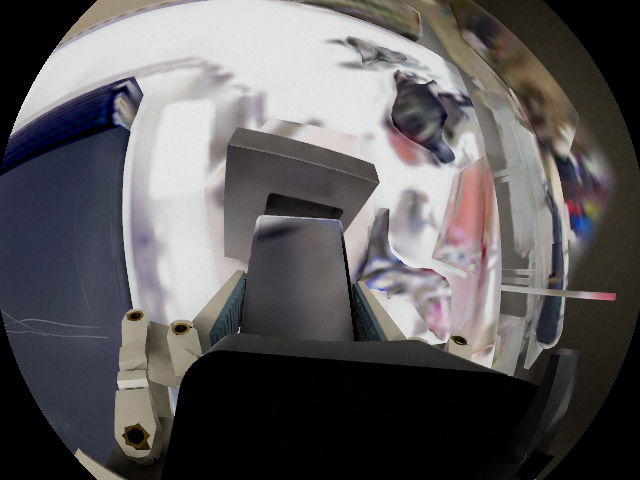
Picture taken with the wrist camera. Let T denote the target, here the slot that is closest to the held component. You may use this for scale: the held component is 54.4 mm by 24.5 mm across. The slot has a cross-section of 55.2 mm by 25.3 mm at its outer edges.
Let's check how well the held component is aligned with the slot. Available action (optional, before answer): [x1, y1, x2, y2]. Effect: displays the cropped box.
[200, 170, 420, 390]
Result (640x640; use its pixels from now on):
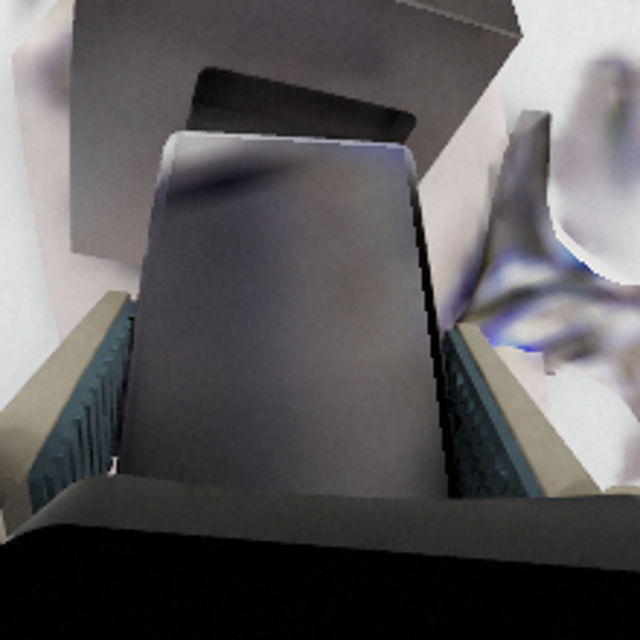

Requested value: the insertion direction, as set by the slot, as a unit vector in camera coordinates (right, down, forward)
[-0.02, -0.81, 0.58]

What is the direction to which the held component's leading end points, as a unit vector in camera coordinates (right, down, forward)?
[-0.05, -0.76, 0.64]

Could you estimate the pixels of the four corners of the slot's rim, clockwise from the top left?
(200, 64), (421, 115), (383, 175), (184, 134)

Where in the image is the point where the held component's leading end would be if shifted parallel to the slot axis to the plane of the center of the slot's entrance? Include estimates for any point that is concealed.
(290, 114)

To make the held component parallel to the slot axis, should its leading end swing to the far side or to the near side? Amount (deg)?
near side, 5°

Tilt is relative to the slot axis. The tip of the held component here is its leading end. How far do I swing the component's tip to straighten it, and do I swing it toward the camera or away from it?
5°, toward the camera

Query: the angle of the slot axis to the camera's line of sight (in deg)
47°

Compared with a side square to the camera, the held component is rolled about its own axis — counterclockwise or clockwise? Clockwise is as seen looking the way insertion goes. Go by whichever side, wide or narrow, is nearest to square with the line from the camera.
clockwise

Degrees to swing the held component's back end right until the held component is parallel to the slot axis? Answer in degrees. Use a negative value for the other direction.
-1

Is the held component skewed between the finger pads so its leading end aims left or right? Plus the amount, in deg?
left, 3°

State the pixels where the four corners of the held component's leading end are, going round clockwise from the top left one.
(170, 127), (410, 141), (390, 208), (176, 197)

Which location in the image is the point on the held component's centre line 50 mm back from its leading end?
(285, 370)

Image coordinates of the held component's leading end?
(287, 170)

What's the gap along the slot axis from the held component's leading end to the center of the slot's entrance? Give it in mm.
17.6 mm

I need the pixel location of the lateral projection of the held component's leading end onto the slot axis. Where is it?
(298, 180)

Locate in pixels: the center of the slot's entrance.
(300, 124)

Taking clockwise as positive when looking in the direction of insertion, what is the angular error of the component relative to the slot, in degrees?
-12°

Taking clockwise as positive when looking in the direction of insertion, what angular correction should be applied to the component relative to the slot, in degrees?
12°
